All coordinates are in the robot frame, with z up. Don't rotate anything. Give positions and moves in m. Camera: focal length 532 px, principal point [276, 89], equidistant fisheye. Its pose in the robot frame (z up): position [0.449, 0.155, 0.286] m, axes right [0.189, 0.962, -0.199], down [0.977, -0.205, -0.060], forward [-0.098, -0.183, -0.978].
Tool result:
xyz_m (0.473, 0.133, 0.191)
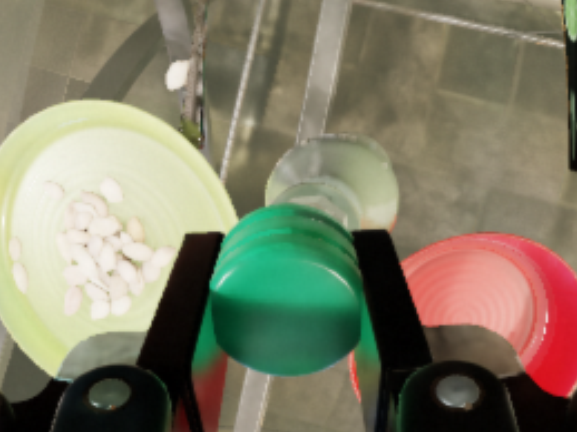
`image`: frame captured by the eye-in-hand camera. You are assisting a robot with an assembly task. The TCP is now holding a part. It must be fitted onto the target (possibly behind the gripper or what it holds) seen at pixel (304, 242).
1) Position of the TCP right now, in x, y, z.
(0.473, 0.133, 0.191)
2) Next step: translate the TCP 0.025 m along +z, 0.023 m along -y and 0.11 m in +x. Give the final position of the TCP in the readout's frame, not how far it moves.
(0.583, 0.110, 0.216)
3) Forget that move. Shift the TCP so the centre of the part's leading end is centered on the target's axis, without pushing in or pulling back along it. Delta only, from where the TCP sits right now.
(0.003, -0.003, 0.000)
